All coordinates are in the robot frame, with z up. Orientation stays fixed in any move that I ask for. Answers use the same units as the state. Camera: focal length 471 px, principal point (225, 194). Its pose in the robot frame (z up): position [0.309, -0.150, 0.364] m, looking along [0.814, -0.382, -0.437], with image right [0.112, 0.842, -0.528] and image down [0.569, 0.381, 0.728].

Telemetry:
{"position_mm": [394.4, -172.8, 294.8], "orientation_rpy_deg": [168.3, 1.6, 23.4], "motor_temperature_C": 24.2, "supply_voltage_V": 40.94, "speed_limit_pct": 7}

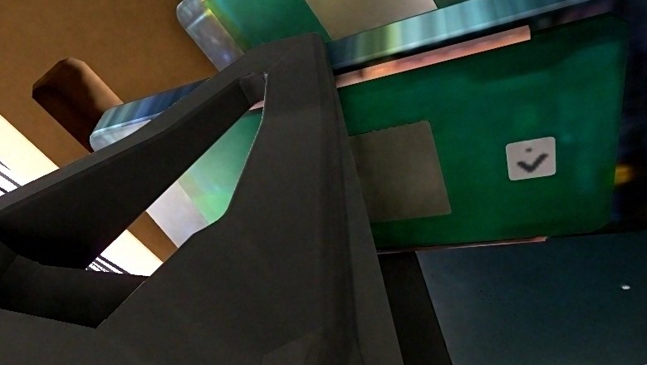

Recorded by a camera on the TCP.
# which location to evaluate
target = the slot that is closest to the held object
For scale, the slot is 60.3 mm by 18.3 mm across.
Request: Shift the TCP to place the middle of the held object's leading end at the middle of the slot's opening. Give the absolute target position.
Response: [392.0, -187.3, 285.4]
